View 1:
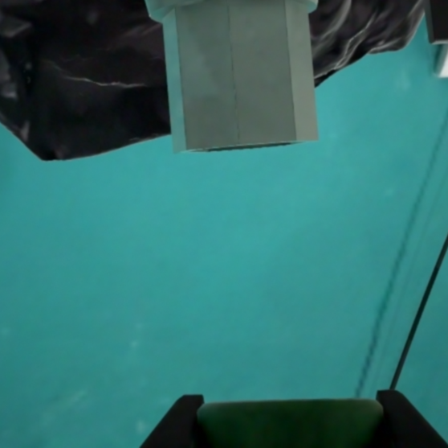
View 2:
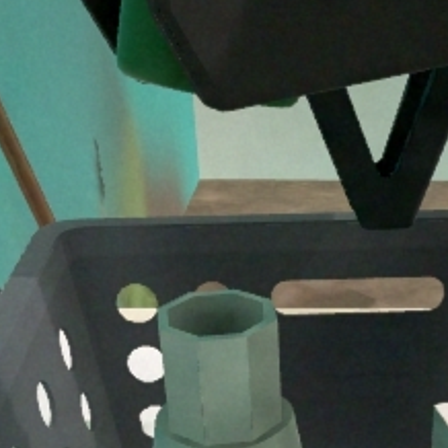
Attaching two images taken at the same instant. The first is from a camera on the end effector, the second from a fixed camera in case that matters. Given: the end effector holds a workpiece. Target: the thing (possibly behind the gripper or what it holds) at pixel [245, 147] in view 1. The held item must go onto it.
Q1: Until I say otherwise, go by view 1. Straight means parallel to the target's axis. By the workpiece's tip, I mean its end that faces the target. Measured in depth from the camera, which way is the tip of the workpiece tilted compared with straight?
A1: Away from the camera

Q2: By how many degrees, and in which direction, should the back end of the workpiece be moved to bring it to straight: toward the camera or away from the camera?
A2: 15°, away from the camera

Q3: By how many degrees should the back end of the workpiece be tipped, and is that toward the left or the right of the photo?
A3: 4°, toward the right.

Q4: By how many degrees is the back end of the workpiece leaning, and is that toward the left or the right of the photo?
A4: 4°, toward the left.

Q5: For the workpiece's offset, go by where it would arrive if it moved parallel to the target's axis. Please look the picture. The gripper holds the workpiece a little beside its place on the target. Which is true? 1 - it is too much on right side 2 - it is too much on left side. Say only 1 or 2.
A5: 1
